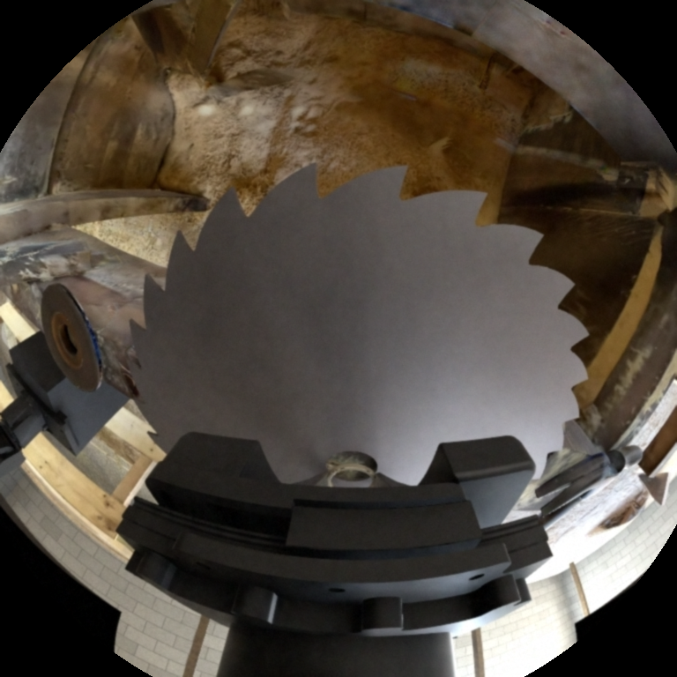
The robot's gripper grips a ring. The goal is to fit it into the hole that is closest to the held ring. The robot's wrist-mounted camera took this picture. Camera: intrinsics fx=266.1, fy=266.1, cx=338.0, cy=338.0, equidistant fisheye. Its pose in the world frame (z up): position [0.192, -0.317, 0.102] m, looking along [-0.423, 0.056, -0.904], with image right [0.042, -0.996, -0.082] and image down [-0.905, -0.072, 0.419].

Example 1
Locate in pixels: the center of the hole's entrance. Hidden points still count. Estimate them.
(351, 467)
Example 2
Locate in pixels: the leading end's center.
(351, 479)
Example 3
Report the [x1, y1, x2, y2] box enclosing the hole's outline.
[326, 451, 377, 481]
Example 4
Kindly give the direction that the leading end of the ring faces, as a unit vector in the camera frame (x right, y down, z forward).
[0.06, -0.35, 0.94]
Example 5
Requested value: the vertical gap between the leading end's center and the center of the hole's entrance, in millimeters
2.5 mm
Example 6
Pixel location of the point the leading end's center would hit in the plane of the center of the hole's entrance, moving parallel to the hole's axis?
(351, 476)
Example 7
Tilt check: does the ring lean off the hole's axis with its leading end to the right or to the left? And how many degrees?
Left, 1°
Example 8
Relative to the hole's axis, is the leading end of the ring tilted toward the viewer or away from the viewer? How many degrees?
Away, 5°
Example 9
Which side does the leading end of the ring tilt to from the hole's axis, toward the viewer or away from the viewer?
Away
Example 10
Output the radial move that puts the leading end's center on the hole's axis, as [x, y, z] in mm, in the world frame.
[9.3, 0.7, 0.0]
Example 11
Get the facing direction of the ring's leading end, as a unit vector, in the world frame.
[-0.08, 0.02, -1.00]
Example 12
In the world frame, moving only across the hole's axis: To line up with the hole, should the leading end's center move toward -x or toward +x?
+x
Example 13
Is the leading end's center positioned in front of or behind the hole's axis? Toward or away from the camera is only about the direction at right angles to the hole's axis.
Behind
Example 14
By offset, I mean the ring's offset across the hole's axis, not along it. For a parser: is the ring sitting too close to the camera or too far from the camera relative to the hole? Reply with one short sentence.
It is too far from the camera.
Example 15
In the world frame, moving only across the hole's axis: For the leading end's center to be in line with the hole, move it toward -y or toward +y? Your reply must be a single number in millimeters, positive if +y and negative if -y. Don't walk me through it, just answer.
0.7
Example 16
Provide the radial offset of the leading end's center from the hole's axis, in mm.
9.3 mm
